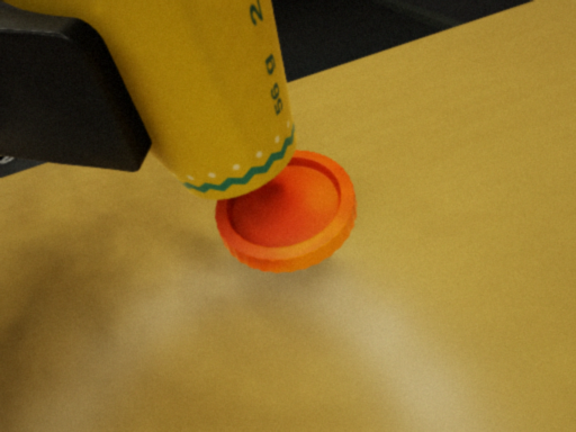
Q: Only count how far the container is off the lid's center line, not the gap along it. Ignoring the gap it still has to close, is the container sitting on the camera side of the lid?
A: No

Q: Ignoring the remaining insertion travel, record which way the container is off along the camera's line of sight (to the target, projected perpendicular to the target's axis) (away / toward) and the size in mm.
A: Away, 3.1 mm

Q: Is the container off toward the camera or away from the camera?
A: away from the camera

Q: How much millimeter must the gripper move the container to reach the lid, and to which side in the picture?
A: 8.2 mm to the right

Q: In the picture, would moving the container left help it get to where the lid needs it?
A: No

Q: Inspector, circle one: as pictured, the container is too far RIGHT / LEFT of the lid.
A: Left

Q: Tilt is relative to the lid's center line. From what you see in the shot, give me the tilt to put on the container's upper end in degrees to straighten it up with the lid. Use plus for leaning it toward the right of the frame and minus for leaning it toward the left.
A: 4°

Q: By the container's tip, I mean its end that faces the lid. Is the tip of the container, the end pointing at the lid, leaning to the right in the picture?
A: Yes

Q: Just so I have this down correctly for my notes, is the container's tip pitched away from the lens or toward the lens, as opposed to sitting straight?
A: Toward
